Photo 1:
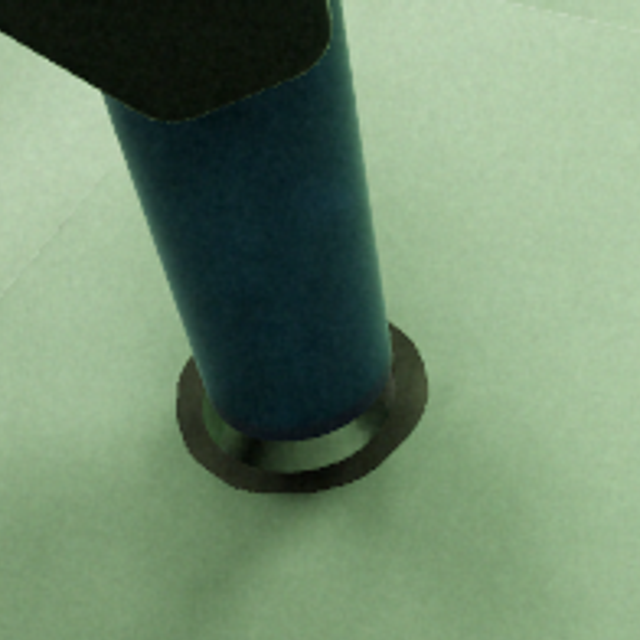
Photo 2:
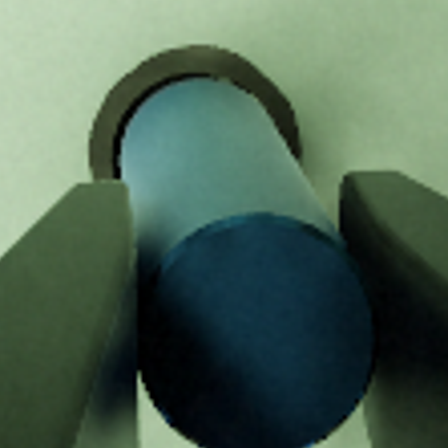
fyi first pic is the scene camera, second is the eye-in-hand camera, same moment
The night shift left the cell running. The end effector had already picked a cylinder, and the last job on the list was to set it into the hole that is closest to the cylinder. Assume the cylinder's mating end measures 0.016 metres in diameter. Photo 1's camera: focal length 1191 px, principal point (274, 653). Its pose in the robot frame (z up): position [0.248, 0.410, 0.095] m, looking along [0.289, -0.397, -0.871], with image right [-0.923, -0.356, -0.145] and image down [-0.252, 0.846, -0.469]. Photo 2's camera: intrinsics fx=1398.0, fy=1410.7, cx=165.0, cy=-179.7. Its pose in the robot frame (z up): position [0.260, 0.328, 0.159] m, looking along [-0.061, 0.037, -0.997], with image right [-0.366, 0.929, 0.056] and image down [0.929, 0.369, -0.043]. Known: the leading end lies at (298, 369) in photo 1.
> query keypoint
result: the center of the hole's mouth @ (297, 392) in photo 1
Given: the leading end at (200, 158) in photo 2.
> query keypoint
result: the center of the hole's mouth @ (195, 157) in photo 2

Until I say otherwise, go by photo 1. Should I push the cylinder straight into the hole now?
Yes. It's lined up and straight, so slide it straight in.
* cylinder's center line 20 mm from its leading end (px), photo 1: (252, 176)
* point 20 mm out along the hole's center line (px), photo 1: (261, 210)
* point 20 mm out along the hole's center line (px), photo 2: (212, 202)
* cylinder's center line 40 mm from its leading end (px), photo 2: (242, 289)
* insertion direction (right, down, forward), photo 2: [-0.06, 0.04, 1.00]
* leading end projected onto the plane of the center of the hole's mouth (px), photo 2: (198, 152)
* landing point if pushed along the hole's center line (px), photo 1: (303, 394)
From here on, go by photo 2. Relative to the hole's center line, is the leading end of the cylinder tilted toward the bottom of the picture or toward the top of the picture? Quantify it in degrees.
up, 2°
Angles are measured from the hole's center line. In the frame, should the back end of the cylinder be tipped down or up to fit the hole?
up
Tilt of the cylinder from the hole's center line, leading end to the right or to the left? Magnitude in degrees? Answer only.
0°
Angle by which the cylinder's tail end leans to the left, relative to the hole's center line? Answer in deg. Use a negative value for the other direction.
0
